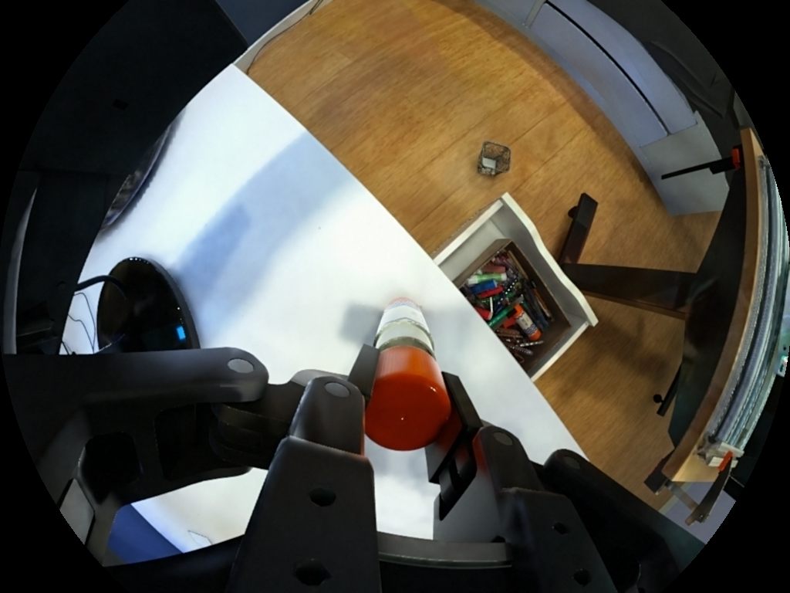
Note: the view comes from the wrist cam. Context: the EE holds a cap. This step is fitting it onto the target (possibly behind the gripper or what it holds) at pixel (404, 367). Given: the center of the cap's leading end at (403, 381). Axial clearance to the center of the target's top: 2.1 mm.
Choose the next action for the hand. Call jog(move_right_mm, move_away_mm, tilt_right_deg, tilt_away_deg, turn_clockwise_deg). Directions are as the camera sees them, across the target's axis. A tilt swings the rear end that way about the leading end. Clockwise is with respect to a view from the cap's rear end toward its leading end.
jog(0.4, -4.4, 0, 0, 0)
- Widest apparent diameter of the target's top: 65 px
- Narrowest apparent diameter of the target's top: 59 px
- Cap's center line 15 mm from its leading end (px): (403, 401)
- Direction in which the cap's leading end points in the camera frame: [0.02, -0.13, 0.99]
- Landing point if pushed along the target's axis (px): (403, 378)
